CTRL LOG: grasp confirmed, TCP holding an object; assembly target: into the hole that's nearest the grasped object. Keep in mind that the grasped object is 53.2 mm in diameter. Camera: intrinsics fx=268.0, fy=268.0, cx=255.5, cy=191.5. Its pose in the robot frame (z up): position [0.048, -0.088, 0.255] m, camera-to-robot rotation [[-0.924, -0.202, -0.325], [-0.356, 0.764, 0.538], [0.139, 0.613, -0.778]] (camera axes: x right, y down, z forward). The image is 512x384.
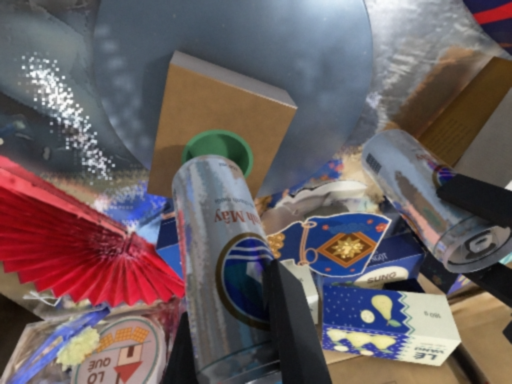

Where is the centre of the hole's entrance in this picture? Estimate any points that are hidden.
(218, 162)

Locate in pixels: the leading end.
(207, 177)

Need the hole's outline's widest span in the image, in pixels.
63 px

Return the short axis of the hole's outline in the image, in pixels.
54 px

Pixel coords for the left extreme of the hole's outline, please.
(185, 162)

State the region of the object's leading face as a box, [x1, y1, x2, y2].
[175, 153, 236, 198]

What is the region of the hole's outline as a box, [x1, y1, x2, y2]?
[185, 133, 249, 187]

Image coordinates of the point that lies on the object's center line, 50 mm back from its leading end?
(220, 231)

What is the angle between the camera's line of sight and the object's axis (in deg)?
46°

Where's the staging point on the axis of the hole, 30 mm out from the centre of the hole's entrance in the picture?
(219, 182)

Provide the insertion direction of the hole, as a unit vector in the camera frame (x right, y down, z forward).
[-0.14, -0.61, 0.78]

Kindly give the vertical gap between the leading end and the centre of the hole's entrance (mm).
34 mm

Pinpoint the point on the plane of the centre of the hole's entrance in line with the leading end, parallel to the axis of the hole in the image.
(207, 154)

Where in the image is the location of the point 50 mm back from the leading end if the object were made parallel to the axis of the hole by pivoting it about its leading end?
(206, 223)

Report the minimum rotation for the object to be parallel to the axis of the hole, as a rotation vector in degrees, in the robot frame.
[7, 12, 0]

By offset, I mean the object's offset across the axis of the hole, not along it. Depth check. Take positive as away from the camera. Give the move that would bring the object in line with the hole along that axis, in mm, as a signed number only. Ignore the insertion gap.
+8

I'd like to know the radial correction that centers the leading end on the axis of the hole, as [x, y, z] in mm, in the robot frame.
[-11.2, 4.9, 0.0]

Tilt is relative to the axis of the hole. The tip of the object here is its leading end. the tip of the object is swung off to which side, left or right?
left

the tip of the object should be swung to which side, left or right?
right

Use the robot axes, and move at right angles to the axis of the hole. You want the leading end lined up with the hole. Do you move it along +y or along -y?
+y

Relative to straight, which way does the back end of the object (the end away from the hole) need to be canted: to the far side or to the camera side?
Camera side

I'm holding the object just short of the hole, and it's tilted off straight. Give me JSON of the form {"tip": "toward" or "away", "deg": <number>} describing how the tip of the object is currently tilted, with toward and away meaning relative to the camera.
{"tip": "toward", "deg": 10}

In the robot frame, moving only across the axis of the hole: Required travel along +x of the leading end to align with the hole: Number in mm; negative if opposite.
-11
